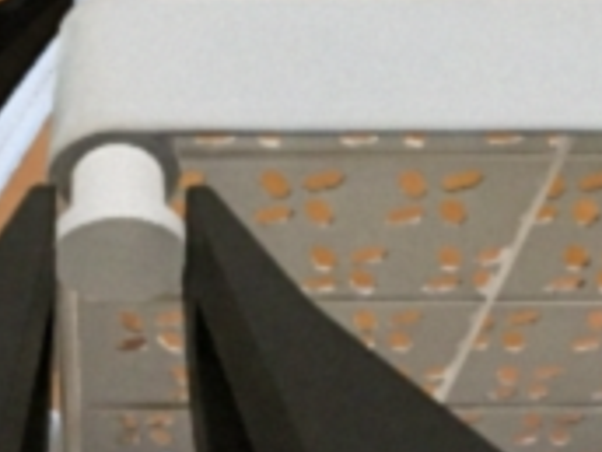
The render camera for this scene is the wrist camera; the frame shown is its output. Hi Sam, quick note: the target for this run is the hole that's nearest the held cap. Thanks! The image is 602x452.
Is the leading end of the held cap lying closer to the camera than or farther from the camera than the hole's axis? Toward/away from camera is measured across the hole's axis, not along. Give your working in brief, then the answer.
Leading end at (117, 173), hole at (116, 179)
Gap along the axis ≈ 0.7 mm
Pushed straight in, it lands at (117, 169)
Its miss has a component of 9.9 px closer to the camera
Scale that way ≈ 4.6 px/mm
Offset = 9.9 / 4.6 = 2.2 mm
Answer: Closer
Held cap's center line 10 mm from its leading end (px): (118, 227)
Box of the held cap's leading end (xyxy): [72, 141, 162, 202]
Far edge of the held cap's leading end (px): (118, 202)
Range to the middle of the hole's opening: 13.3 cm
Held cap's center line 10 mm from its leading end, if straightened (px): (119, 228)
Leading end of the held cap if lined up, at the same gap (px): (116, 183)
